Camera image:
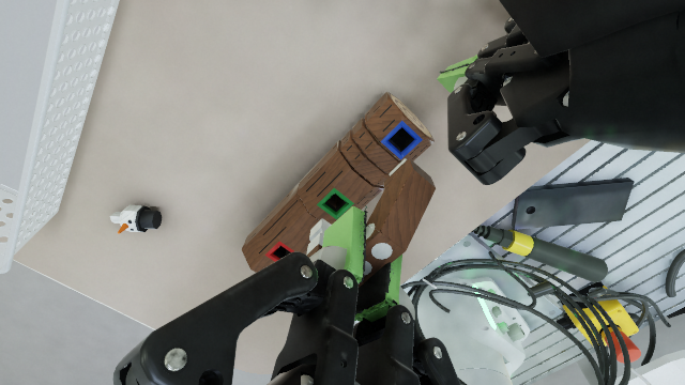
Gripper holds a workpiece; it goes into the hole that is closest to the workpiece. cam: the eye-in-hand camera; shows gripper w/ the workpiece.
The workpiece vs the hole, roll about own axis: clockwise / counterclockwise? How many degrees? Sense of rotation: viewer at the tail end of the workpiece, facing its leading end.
1.2 deg counterclockwise

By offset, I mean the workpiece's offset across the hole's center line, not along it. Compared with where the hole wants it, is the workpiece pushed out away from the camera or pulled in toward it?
Pulled in

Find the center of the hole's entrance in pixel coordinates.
(335, 204)

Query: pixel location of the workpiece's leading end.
(323, 226)

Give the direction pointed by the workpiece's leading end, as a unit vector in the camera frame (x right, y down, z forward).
[0.02, -0.49, 0.87]

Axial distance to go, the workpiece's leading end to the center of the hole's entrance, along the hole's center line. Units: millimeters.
43.0 mm

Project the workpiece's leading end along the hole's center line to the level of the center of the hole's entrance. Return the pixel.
(327, 193)
